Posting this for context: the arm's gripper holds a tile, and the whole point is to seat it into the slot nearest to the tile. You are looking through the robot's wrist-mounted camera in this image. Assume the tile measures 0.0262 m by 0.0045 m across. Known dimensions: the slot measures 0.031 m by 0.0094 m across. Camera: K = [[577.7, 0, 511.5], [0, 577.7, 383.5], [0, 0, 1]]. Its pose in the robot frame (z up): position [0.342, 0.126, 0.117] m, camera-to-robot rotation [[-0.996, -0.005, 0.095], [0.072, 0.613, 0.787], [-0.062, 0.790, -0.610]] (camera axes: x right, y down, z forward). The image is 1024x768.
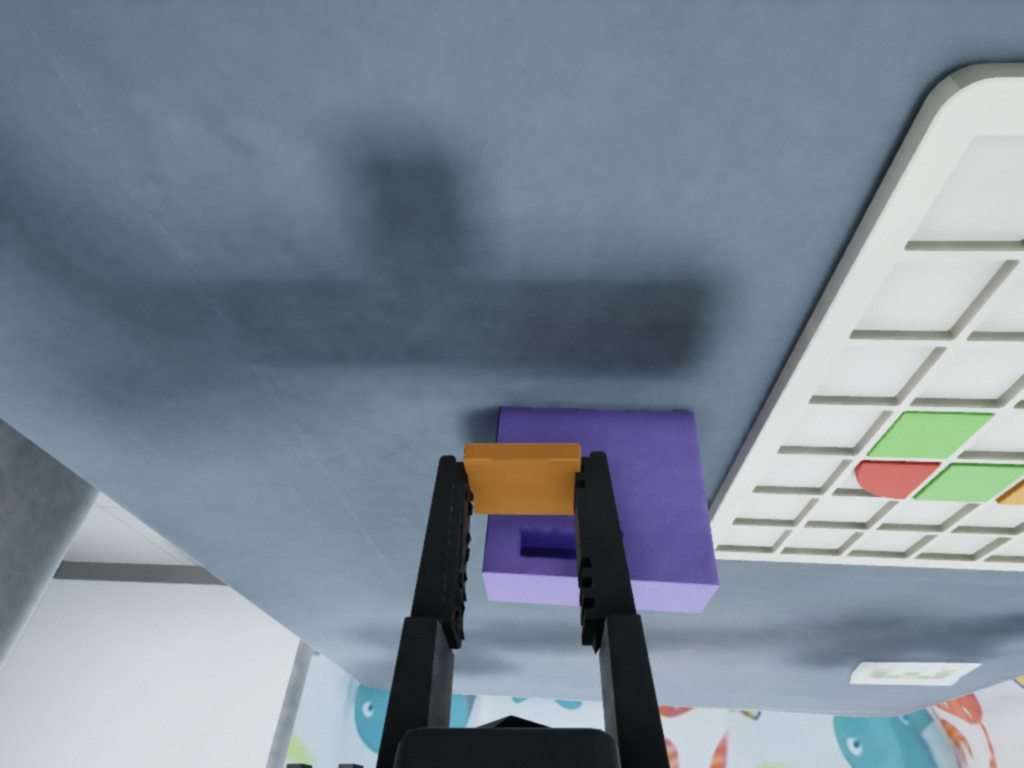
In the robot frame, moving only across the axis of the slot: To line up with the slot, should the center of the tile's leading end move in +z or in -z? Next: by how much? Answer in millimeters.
-z, 1.6 mm

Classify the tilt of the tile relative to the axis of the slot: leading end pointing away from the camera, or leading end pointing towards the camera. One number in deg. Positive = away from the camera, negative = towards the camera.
-2.0

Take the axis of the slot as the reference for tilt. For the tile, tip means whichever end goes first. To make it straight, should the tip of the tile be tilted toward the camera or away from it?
The tip should be tilted 2.0° away from the camera.

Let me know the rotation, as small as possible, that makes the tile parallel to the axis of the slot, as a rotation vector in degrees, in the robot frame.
[-2, 0, -1]

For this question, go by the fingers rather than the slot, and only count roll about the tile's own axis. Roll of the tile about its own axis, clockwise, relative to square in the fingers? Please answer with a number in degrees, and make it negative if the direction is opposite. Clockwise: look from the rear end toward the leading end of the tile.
1.5

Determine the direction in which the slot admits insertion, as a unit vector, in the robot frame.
[0.03, 1.00, 0.00]

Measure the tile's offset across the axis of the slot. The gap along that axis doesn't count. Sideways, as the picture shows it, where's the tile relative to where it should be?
Too far left

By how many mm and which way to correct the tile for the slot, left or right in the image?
12.3 mm right

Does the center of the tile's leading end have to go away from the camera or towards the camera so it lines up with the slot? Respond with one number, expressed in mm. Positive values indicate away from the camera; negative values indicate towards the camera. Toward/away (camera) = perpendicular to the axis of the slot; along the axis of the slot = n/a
1.5

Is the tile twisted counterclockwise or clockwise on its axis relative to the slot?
Counterclockwise

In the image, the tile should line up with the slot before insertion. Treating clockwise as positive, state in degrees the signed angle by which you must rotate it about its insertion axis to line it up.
+2.1°
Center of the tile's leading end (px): [526, 507]
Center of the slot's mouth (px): [570, 543]
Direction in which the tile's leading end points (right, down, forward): [0.06, 0.64, 0.77]
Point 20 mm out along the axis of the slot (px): [573, 513]
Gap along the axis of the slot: 26.2 mm
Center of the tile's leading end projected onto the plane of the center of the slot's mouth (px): [528, 546]
